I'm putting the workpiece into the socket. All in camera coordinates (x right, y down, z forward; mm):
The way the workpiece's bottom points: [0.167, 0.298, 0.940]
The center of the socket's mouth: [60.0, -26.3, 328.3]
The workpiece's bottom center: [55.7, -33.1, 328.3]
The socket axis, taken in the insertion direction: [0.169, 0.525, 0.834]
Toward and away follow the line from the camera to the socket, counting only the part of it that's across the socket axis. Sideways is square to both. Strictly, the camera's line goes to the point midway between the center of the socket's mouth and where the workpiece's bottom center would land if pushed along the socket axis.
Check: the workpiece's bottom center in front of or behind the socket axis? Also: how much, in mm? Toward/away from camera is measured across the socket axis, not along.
5.6 mm behind

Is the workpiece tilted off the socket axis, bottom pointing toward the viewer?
no

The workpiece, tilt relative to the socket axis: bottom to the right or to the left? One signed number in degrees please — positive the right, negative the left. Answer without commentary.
-1

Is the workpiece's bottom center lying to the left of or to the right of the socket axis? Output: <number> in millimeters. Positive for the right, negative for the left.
-4.0
